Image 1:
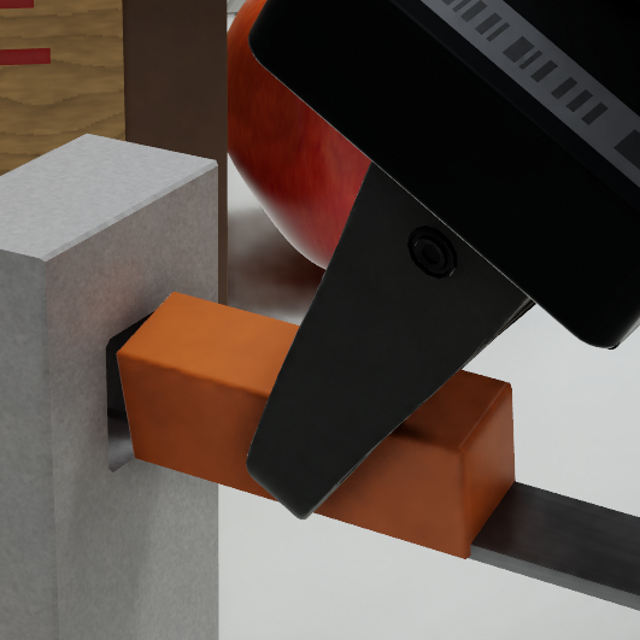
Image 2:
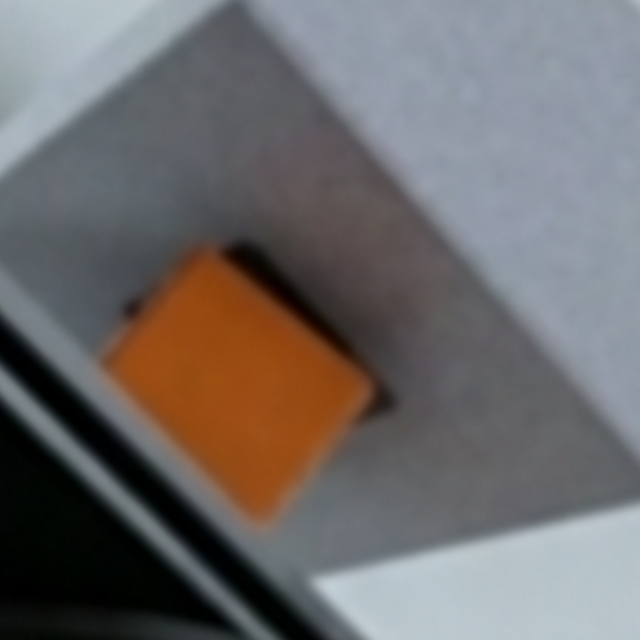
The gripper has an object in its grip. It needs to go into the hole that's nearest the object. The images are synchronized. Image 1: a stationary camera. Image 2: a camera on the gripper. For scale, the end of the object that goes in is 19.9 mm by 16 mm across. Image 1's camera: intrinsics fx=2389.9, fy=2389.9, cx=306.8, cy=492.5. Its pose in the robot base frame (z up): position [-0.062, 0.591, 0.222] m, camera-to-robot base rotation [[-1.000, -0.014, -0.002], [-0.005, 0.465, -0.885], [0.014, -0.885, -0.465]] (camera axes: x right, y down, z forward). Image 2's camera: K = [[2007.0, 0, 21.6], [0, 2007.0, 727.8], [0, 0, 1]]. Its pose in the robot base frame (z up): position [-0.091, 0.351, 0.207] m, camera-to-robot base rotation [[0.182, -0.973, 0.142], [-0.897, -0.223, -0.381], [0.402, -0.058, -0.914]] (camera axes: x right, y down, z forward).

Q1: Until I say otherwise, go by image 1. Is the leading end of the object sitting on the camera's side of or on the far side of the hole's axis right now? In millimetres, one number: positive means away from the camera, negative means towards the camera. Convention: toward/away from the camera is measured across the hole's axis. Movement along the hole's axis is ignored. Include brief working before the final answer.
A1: Image 1: leading end at [151, 374], hole at [140, 387]
Image 2: leading end at [251, 361], hole at [254, 355]
Let g be the gap along the axis, d the offset away from image 1's camera, and s the offset downward in image 1
s ≈ -2.2 mm
In image 1 it looks 1.0 mm out along the axis: 0.87 g + 0.5 d = 1.0
In image 2 it looks 0.2 mm across the axis (right is positive): 0.72 d - 0.69 s = 0.2
Solving: g = 2.2 mm, d = -1.8 mm
Answer: -1.8
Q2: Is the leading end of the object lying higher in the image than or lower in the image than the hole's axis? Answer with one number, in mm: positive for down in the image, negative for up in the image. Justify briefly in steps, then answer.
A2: Leading end at [151, 374], hole at [140, 387]
Gap along the axis ≈ 2.3 mm
Pushed straight in, it lands at [137, 370]
Its miss has a component of 15.9 px up in the image
Scale that way ≈ 7.06 px/mm
Offset = 15.9 / 7.06 = 2.3 mm
Answer: -2.3
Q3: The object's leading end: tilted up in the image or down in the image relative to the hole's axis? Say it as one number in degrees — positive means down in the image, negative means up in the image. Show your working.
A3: Leading end at [151, 374]
50 mm back along its center line: [470, 466]
If it were straight, that would be at [470, 456]
The difference has a component of 9.9 px down in the image
At about 7.57 px/mm, that's 9.9 / 7.57 = 1.3 mm
Its tail end leans asin(1.3 / 50) = 1° that way, so its leading end points up in the image
Answer: -1
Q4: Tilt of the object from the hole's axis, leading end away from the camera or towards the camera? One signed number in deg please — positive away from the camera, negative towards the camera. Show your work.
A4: If it were straight, the object would be seen about 60° from end-on
It's seen about 62° from end-on
Its tail end leans 62 - 60 = 2° away from the camera, so its leading end points towards the camera
Answer: -2
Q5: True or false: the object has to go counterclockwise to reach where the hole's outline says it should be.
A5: False.
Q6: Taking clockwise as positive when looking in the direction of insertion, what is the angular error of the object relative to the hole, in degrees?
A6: -15°
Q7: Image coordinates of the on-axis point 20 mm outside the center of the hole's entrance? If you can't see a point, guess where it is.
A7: [261, 419]
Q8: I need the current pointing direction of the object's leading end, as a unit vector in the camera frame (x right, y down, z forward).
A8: [-0.87, -0.27, 0.41]
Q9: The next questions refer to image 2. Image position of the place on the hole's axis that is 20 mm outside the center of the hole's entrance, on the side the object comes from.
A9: [99, 544]
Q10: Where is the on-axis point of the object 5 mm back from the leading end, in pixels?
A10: [212, 409]
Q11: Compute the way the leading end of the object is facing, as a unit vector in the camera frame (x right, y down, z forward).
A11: [0.60, -0.75, 0.28]
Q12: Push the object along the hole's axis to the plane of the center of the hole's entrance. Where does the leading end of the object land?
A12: [268, 340]
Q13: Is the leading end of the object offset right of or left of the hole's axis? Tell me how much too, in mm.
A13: 0.2 mm right
